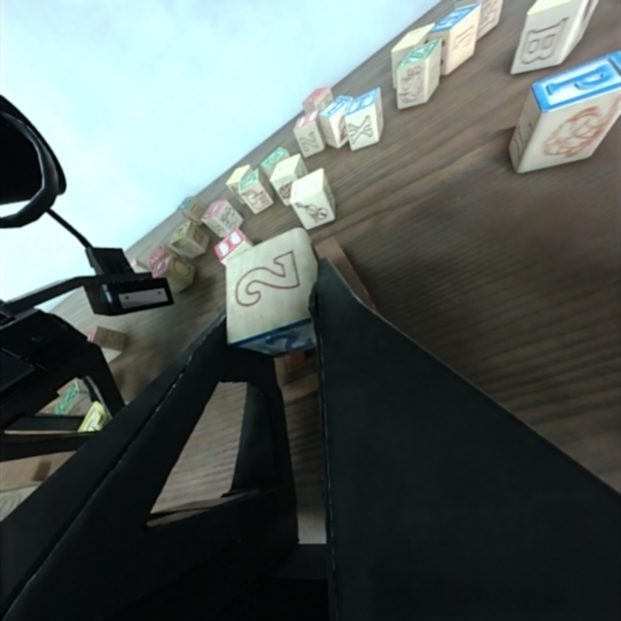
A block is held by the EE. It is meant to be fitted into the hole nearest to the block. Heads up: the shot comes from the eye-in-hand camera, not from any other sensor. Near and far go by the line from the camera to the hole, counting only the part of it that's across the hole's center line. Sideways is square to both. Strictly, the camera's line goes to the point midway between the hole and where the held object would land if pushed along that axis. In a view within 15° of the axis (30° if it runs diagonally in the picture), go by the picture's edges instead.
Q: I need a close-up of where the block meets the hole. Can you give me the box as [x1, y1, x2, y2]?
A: [260, 240, 450, 430]
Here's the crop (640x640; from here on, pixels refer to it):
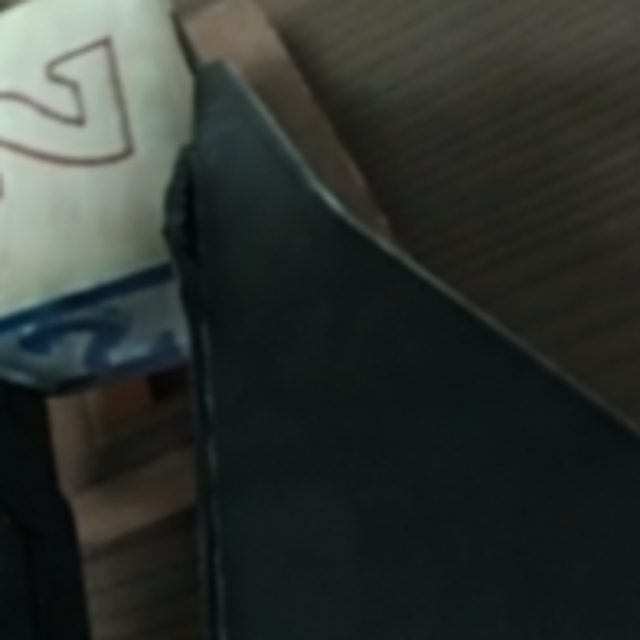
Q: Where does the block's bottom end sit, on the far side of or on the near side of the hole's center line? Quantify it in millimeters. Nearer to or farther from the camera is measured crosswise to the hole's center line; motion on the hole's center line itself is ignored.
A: 4.1 mm to the near side
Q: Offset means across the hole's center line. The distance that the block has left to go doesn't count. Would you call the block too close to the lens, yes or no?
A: Yes
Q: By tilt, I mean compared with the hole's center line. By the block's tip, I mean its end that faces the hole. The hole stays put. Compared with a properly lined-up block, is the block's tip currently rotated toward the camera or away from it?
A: The tip is rotated 9° away from the camera.
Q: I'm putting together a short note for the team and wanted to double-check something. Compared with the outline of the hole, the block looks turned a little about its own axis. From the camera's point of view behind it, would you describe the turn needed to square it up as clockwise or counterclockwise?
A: Counterclockwise
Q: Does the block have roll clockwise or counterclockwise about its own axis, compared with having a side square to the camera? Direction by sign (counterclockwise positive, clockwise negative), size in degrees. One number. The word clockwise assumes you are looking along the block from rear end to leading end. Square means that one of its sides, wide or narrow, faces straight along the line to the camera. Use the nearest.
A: -34
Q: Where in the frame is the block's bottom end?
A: x=144, y=254
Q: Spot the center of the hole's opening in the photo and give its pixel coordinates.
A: x=174, y=280
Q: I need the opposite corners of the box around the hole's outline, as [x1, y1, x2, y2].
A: [68, 154, 312, 422]
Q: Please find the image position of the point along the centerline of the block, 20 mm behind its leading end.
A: x=71, y=189
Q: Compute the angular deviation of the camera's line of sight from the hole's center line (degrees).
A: 34
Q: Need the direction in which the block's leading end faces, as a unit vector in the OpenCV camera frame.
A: [0.33, 0.34, 0.88]
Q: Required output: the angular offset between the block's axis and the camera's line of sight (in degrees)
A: 29
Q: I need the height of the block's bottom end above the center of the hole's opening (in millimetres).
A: 15.3
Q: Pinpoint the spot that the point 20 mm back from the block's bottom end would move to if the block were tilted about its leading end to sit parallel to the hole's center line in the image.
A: x=54, y=175
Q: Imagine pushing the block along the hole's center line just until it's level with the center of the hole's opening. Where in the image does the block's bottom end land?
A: x=191, y=296
